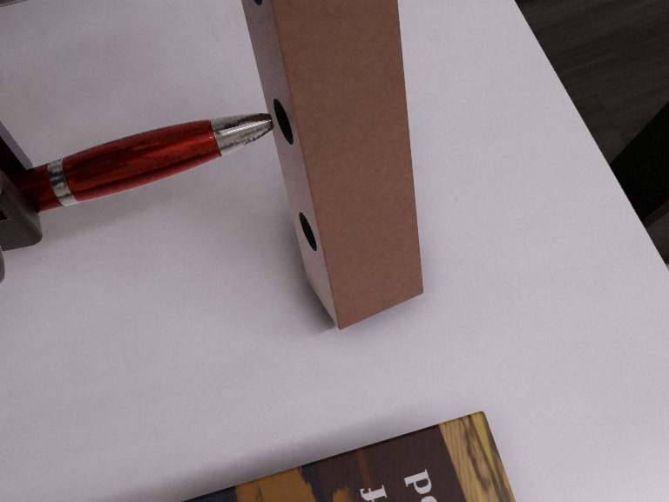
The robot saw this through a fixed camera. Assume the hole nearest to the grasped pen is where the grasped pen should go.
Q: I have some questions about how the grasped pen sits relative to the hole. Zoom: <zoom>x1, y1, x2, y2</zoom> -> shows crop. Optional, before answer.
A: <zoom>130, 0, 360, 230</zoom>
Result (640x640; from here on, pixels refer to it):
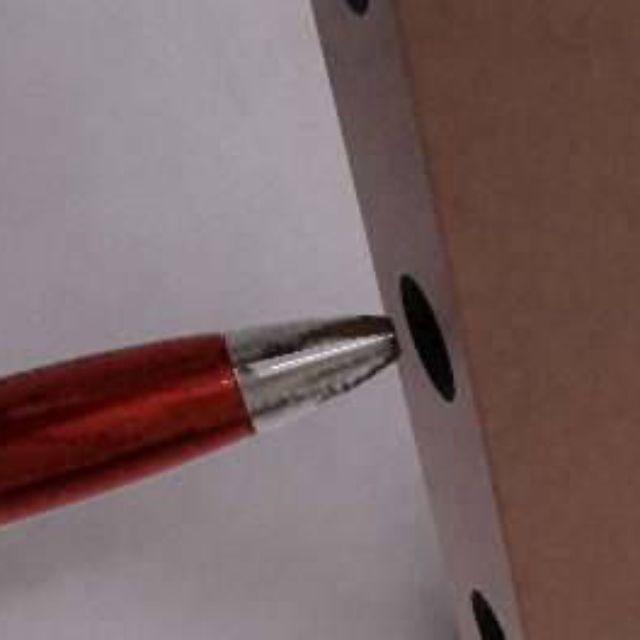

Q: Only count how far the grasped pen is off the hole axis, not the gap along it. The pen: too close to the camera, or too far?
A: Too close

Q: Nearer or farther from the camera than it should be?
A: nearer

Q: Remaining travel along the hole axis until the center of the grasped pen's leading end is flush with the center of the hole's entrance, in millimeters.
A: 3 mm

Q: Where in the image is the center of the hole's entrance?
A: (427,338)

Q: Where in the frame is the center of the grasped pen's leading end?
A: (397,335)

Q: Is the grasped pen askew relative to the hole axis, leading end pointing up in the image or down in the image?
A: down

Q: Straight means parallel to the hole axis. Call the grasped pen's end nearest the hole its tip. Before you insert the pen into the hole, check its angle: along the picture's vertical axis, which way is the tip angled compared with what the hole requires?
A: Down

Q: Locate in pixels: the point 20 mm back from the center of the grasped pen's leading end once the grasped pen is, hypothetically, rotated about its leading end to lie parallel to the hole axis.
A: (193,410)

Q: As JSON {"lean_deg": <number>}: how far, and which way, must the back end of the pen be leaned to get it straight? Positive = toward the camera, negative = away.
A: {"lean_deg": 11}

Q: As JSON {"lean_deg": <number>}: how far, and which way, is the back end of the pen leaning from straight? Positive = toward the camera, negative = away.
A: {"lean_deg": -11}

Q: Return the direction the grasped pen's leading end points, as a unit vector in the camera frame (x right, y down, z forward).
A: [0.95, -0.30, 0.04]

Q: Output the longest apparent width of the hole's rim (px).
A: 137 px

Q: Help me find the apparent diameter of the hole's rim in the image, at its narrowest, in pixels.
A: 29 px

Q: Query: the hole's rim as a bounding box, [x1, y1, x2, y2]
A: [400, 273, 454, 402]

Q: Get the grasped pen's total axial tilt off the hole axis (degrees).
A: 11°
